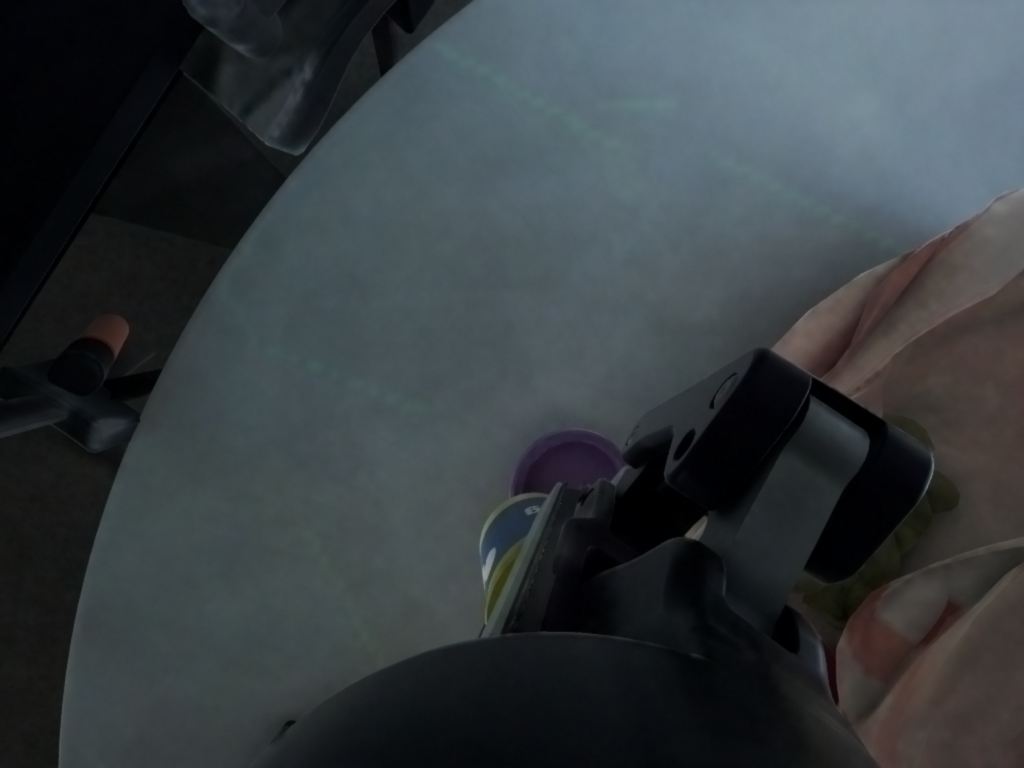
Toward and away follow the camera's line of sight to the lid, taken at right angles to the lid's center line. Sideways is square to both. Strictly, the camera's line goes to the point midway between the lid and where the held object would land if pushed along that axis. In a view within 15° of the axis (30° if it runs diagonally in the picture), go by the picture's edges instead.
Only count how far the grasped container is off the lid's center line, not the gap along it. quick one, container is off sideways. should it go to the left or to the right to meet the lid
to the right
